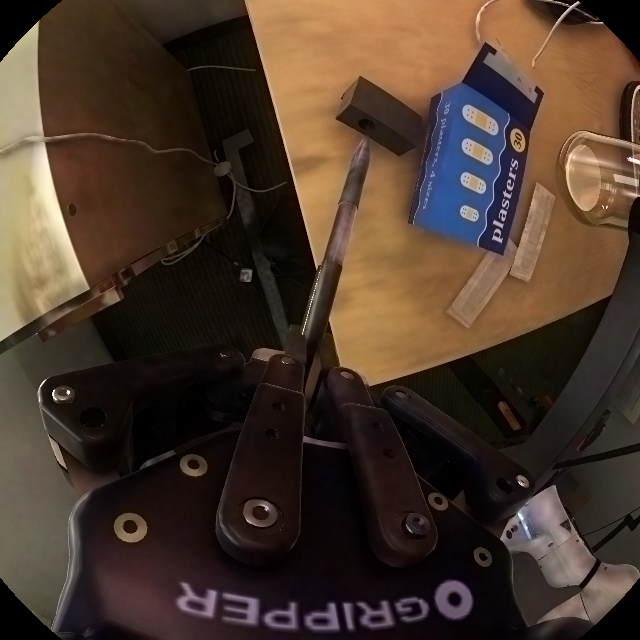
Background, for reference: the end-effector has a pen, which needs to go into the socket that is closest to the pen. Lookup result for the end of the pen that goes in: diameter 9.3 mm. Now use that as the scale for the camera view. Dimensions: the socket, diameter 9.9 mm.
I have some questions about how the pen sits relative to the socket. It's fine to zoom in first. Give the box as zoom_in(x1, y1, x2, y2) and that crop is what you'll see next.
zoom_in(320, 90, 420, 190)
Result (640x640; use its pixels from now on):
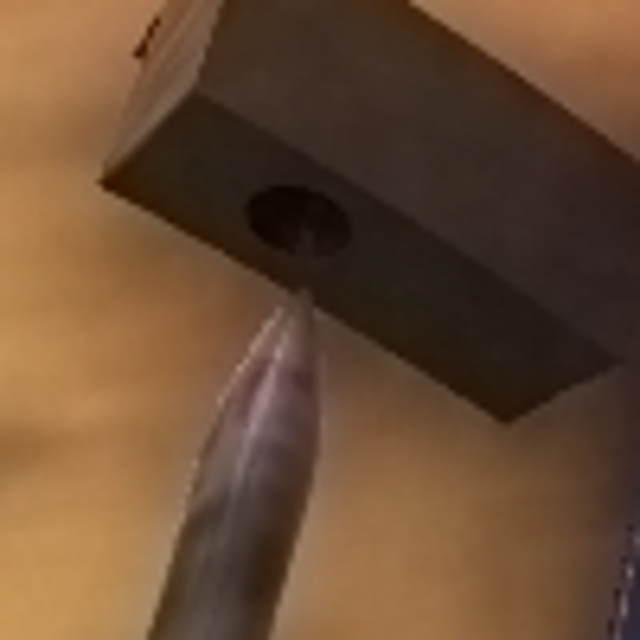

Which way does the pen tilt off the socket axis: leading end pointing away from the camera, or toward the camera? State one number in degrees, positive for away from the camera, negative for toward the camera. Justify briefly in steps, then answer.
Leading end at (304, 293)
30 mm back along its center line: (236, 540)
If it were straight, that would be at (235, 551)
The difference has a component of 10.4 px toward the camera
At about 6.34 px/mm, that's 10.4 / 6.34 = 1.6 mm
Its back end leans asin(1.6 / 30) = 3° that way, so its leading end points away from the camera
Final answer: 3

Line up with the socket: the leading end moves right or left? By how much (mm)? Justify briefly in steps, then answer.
Leading end at (304, 293), socket at (299, 222)
Gap along the axis ≈ 8.7 mm
Pushed straight in, it lands at (322, 229)
Its miss has a component of 24.1 px right
Scale that way ≈ 11.07 px/mm
Offset = 24.1 / 11.07 = 2.2 mm
Final answer: left, 2.2 mm

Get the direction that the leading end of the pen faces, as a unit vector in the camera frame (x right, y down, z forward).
[0.26, -0.96, 0.10]

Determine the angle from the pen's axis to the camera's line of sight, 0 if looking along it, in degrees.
46°
